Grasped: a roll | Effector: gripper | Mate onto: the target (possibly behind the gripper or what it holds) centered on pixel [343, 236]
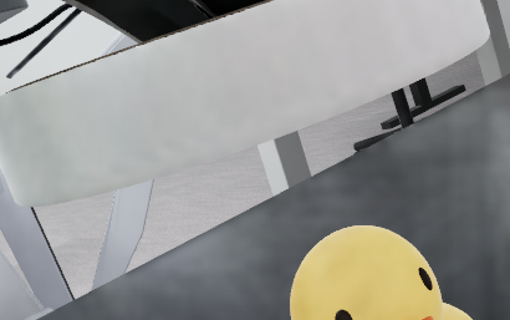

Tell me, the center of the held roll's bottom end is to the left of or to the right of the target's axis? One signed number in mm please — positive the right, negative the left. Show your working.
Lower end at [261, 113], target at [343, 236]
Gap along the axis ≈ 25.3 mm
Pushed straight on, it lands at [304, 237]
Its miss has a component of 37.3 px to the left
Scale that way ≈ 5.38 px/mm
Offset = 37.3 / 5.38 = 6.9 mm
So: -6.9
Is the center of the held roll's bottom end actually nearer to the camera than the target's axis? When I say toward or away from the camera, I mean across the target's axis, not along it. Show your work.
Lower end at [261, 113], target at [343, 236]
Gap along the axis ≈ 25.3 mm
Pushed straight on, it lands at [304, 237]
Its miss has a component of 11.9 px further from the camera
Scale that way ≈ 1.49 px/mm
Offset = 11.9 / 1.49 = 8.0 mm
So: No
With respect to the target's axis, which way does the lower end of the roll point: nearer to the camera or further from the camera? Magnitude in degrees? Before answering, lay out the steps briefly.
If it were straight, the roll would be seen about 84° from end-on
It's seen about 84° from end-on
Its top leans 84 - 84 = 0°
So: 0°
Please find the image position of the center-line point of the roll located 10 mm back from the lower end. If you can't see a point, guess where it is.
[242, 62]
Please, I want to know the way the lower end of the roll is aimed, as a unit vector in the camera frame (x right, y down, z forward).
[0.32, 0.93, 0.15]
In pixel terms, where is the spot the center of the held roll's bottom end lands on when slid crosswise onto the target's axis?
[298, 105]
